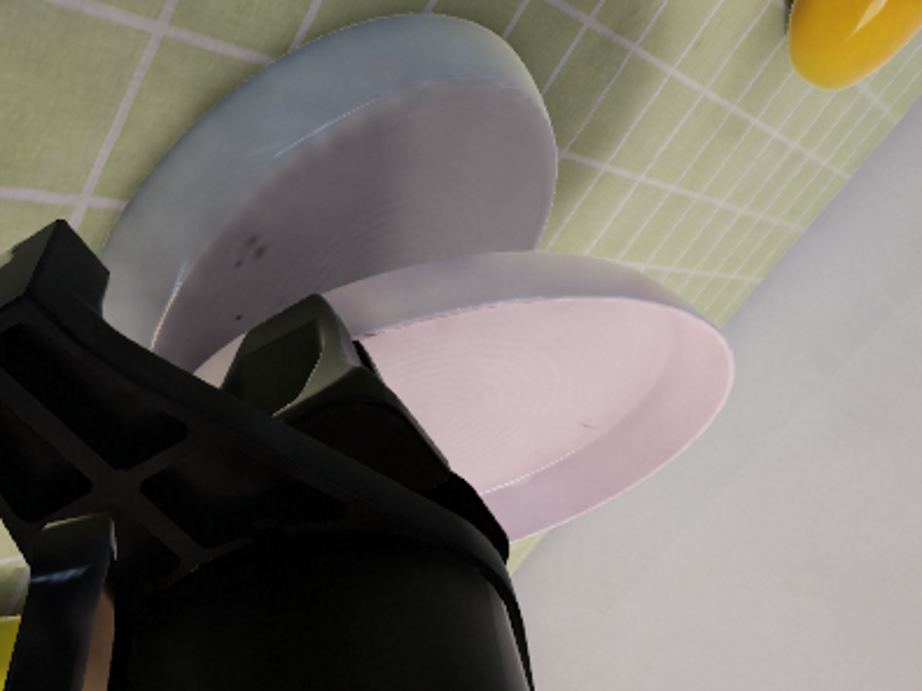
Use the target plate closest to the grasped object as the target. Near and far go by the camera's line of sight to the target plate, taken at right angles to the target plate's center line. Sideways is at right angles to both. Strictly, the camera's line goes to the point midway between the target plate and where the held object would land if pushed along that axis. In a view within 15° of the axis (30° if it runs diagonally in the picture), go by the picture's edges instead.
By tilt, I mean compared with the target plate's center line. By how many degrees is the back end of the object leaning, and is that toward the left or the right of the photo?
24°, toward the left.
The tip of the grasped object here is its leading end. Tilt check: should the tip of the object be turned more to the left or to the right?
left
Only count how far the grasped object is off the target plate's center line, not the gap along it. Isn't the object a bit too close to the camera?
No
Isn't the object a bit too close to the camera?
No
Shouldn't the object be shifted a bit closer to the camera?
Yes
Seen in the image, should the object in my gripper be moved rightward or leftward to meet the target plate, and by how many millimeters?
Rightward, 11.4 mm
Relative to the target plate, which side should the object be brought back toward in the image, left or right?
Right
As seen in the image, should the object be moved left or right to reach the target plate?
Right
